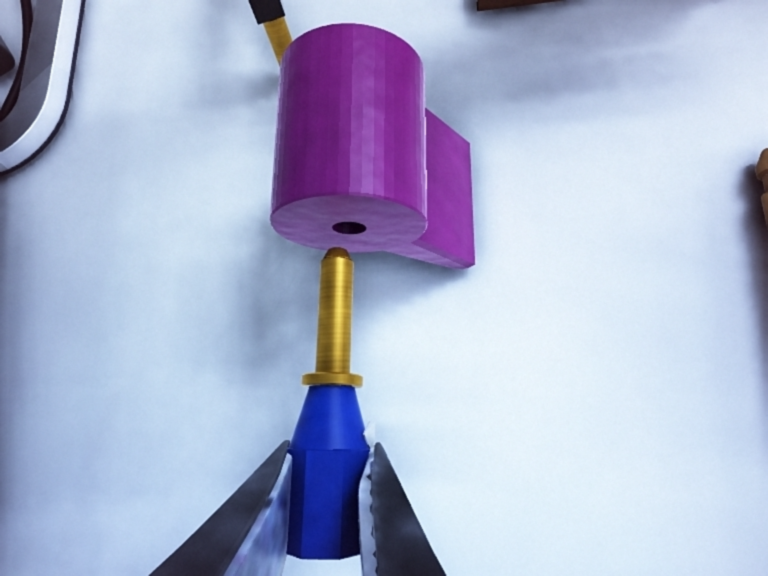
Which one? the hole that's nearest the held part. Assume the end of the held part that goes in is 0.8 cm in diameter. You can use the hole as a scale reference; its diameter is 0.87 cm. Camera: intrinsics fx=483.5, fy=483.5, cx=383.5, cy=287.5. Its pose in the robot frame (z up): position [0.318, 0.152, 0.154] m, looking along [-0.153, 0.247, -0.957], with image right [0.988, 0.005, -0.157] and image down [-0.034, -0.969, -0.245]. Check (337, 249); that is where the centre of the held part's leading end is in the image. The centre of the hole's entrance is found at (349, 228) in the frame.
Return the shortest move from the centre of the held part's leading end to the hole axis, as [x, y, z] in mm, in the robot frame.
[2.2, 0.0, -2.4]
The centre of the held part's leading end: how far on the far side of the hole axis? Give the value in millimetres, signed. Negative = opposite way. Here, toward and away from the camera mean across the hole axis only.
-2
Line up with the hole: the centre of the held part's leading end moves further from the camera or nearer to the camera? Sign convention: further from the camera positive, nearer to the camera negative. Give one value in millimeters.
2
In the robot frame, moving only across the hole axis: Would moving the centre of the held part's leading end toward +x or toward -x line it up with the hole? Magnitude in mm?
+x, 2 mm
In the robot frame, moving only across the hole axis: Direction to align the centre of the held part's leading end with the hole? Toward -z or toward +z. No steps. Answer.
-z
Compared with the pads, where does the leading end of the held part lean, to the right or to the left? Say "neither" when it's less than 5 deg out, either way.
neither
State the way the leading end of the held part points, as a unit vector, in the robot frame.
[0.00, 1.00, -0.03]
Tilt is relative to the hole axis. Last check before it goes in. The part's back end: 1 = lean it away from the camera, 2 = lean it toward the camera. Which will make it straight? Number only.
1
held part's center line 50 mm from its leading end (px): (328, 466)
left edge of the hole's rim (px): (332, 227)
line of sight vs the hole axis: 69 deg
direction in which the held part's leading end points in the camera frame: [0.01, -0.96, 0.27]
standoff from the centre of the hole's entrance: 7 mm
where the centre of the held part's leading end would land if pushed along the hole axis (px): (338, 225)
